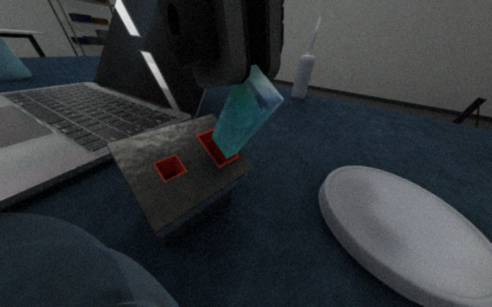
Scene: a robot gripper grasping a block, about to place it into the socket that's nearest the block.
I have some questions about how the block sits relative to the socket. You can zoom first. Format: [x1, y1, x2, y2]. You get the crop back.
[140, 30, 300, 190]
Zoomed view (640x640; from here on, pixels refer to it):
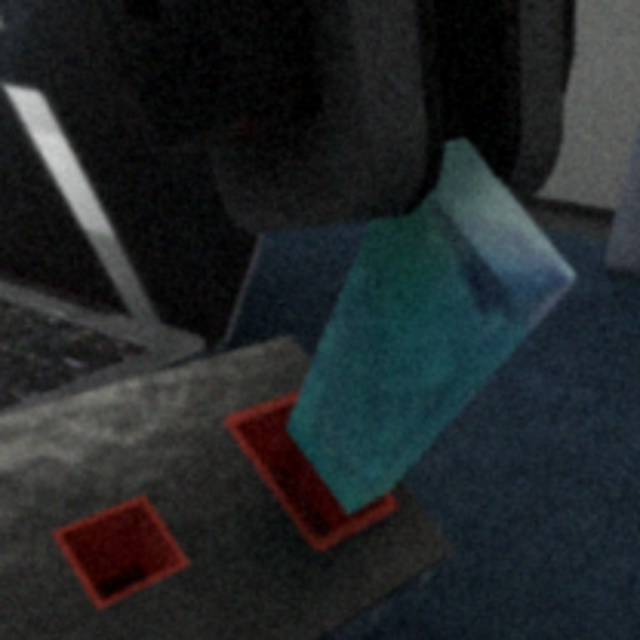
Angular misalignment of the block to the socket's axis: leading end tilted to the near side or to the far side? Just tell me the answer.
far side
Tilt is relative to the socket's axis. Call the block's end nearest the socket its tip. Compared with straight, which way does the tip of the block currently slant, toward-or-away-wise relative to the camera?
Away from the camera
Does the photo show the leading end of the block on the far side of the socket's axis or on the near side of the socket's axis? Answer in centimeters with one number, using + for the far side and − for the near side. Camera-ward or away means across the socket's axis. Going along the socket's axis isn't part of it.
-0.04
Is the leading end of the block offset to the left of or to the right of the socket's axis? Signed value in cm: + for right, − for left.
0.27
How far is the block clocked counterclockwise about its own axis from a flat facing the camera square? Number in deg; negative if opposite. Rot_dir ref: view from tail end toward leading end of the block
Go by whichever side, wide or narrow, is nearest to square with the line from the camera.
-25
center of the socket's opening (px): (313, 463)
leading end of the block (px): (337, 459)
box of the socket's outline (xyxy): [233, 396, 389, 540]
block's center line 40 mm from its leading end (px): (479, 234)
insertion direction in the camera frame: [-0.38, 0.49, 0.79]
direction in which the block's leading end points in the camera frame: [-0.39, 0.38, 0.84]
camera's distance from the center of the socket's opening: 8.3 cm
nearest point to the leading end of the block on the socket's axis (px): (320, 448)
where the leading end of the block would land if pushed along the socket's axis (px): (330, 474)
